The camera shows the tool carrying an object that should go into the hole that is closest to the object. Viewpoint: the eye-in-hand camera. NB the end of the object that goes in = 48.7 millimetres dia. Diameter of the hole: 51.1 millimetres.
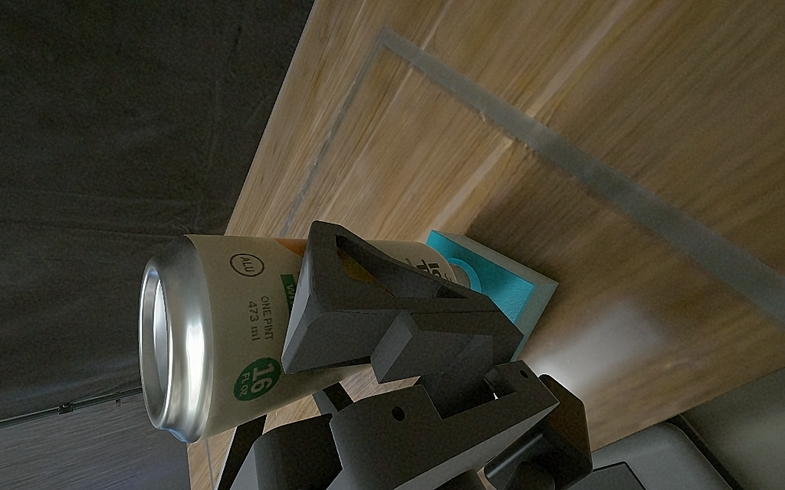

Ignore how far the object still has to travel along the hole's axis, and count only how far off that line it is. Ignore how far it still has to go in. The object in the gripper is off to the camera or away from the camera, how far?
To the camera, 3 mm.
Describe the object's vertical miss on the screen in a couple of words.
Too far up
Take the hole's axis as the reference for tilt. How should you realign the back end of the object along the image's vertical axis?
Tilt it up
